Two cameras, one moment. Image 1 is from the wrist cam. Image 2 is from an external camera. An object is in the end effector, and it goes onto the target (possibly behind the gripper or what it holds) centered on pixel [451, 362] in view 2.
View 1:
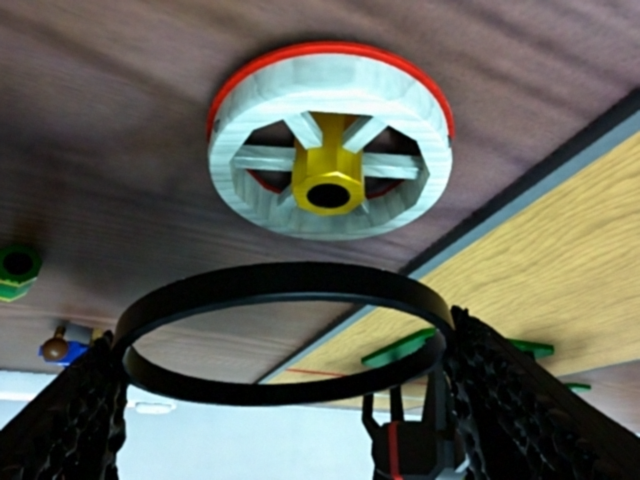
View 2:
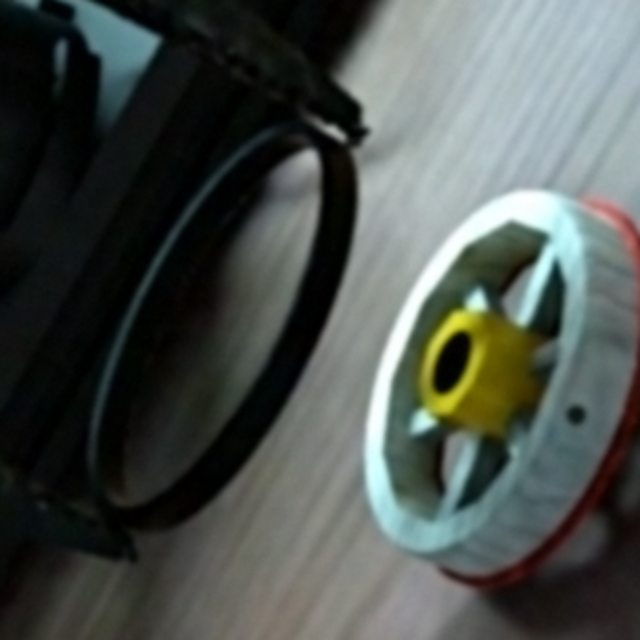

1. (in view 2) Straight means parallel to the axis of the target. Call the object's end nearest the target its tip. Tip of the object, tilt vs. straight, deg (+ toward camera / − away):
5°
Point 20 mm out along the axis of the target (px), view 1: (326, 262)

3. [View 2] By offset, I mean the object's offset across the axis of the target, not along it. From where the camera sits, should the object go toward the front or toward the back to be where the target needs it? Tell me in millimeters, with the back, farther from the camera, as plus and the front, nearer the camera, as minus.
+1.6 mm

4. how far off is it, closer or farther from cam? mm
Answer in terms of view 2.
closer, 1.6 mm
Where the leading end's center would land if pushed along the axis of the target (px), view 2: (437, 409)
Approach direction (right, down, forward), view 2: [0.80, 0.32, 0.51]
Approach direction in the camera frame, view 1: [0.02, -0.87, 0.49]
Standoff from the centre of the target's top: 39.8 mm
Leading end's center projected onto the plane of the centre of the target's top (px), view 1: (297, 198)
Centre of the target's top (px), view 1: (328, 196)
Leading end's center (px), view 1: (289, 342)
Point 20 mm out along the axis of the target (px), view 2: (351, 324)
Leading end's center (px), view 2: (236, 333)

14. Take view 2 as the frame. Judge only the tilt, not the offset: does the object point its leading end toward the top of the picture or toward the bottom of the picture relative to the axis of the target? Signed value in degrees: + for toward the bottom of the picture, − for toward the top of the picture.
5

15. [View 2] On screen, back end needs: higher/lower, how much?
Lower, 5°
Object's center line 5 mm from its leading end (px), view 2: (209, 320)

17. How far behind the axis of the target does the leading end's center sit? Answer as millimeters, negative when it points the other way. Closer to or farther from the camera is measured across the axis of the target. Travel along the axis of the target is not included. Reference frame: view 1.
1.6

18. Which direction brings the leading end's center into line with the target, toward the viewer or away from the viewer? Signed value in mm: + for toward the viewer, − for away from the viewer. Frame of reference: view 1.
1.6
